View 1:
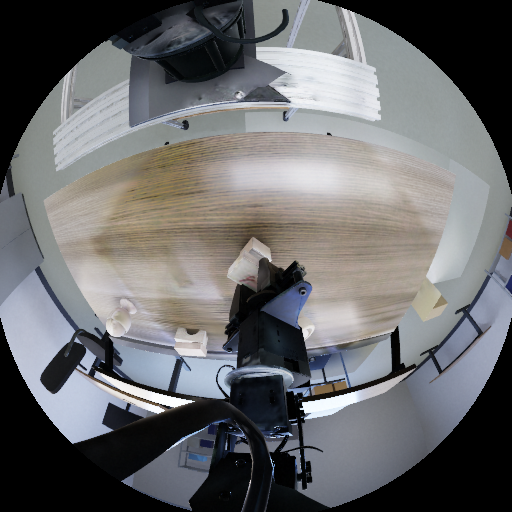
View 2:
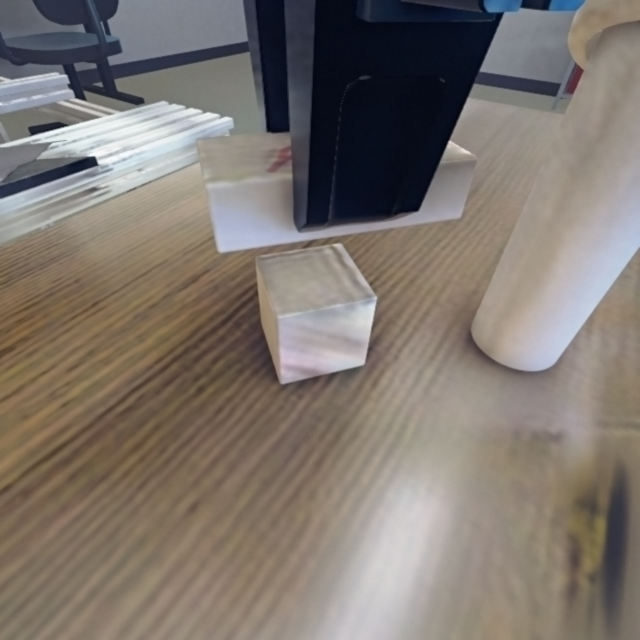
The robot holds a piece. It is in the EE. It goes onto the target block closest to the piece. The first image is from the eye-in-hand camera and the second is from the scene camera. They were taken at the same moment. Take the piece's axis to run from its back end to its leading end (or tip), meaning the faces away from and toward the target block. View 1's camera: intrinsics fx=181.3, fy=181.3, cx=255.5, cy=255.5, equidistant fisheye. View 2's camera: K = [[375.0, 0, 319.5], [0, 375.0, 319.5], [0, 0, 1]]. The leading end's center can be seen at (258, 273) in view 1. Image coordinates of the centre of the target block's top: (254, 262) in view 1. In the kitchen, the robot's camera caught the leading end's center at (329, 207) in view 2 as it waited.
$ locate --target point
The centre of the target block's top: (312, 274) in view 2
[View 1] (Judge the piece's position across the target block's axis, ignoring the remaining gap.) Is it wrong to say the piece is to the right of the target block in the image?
No
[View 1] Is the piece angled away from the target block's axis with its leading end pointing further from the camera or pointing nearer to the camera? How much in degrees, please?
Further, 1°
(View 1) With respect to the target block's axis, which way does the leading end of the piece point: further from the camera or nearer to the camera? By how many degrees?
Further, 1°
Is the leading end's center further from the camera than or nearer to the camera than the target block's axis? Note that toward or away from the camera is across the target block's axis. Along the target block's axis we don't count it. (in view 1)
Further
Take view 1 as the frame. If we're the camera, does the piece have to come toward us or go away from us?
toward us
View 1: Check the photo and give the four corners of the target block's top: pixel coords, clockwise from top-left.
(252, 247), (272, 260), (257, 276), (237, 264)
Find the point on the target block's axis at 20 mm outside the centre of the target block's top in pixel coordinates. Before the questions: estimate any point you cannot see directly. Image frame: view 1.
(254, 272)
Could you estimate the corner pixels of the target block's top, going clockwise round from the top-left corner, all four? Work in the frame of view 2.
(253, 254), (342, 241), (378, 297), (274, 317)
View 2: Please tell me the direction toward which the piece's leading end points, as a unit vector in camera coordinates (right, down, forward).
[-0.02, 0.74, 0.68]
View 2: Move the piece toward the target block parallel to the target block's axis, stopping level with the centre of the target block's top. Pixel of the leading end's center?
(326, 269)
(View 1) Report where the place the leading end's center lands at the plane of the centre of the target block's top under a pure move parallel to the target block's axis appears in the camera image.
(258, 263)
